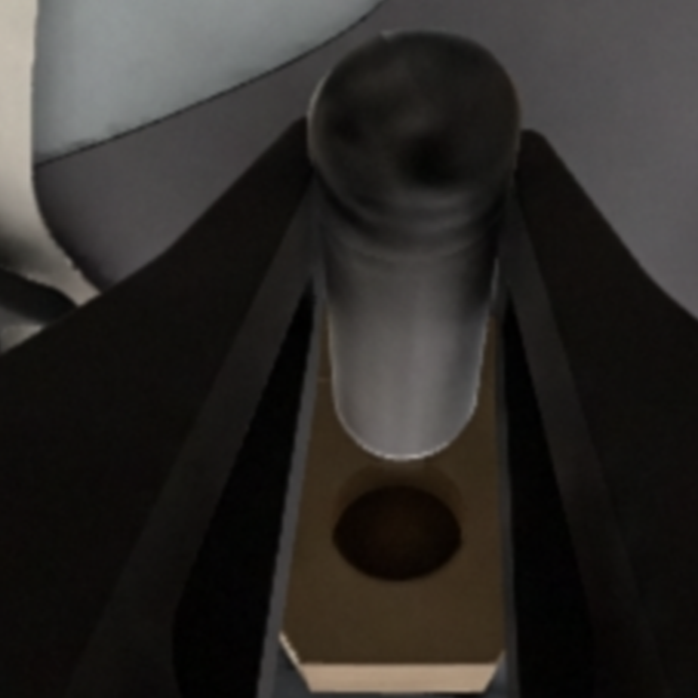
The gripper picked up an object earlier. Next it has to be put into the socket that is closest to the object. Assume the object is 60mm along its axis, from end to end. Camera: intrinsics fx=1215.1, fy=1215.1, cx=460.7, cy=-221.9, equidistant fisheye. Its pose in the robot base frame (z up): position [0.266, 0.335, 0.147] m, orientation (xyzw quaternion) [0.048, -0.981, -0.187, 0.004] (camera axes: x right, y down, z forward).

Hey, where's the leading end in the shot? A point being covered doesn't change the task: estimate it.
(402, 409)

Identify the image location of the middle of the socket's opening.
(398, 518)

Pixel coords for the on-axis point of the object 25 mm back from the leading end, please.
(404, 307)

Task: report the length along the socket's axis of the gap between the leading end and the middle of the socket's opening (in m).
0.032

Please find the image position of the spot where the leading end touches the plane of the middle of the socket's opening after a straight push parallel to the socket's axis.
(398, 487)

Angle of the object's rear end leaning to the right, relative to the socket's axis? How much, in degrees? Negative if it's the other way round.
-1

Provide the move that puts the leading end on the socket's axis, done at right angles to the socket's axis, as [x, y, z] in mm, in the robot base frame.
[-0.2, 1.4, 4.5]

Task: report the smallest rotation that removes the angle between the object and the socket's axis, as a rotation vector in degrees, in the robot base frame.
[-4, 0, -1]

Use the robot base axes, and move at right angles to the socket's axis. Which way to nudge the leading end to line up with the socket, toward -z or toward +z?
+z

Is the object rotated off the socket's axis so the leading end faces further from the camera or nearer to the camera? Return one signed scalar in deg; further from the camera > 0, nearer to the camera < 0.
-4

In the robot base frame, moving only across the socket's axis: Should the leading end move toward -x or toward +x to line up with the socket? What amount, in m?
0.000 m

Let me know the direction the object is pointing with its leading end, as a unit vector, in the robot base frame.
[-0.05, 0.97, -0.24]

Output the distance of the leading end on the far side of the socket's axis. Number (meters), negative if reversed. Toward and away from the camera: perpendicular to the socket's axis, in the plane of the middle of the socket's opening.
0.005

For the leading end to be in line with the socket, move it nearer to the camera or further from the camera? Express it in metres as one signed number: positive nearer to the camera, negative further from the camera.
0.005
